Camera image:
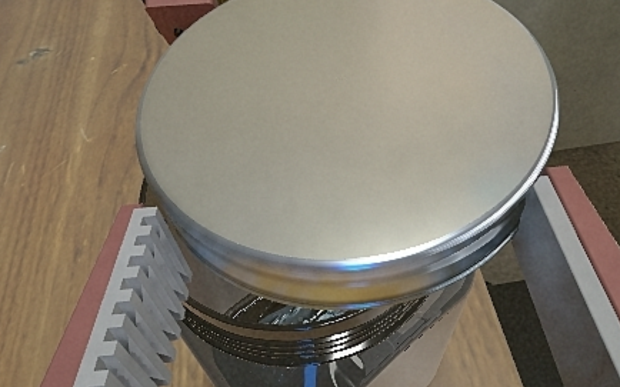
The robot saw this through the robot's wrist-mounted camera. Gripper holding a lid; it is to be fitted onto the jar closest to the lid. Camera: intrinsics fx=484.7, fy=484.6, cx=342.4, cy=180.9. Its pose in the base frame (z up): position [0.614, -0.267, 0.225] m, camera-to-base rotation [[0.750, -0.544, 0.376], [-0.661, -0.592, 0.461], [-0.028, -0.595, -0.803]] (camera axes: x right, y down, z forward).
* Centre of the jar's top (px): [294, 179]
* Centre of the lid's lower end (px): [349, 133]
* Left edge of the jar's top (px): [137, 194]
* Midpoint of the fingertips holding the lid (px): [346, 224]
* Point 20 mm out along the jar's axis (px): [284, 123]
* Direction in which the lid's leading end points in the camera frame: [0.08, 0.59, 0.80]
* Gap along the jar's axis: 15 mm
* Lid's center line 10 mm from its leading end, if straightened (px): [348, 100]
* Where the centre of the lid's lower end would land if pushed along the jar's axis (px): [350, 173]
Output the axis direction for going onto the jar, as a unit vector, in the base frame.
[0.00, 0.00, -1.00]
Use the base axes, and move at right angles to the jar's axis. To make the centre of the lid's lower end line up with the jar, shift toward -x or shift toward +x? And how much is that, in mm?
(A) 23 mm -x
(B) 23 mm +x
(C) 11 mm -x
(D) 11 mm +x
C
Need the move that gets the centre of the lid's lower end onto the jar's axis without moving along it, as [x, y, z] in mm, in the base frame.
[-11.3, 8.1, 0.0]
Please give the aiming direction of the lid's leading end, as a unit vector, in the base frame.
[0.04, -0.03, -1.00]
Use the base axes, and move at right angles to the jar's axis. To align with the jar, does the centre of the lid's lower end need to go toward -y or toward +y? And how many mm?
8 mm +y
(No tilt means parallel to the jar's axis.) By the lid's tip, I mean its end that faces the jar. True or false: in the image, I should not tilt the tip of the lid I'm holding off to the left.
False
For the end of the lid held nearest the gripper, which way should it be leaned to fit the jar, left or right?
right
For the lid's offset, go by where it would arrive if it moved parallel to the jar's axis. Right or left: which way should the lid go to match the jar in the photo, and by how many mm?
Left, 14 mm
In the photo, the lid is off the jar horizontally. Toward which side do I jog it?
The left side
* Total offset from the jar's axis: 14 mm
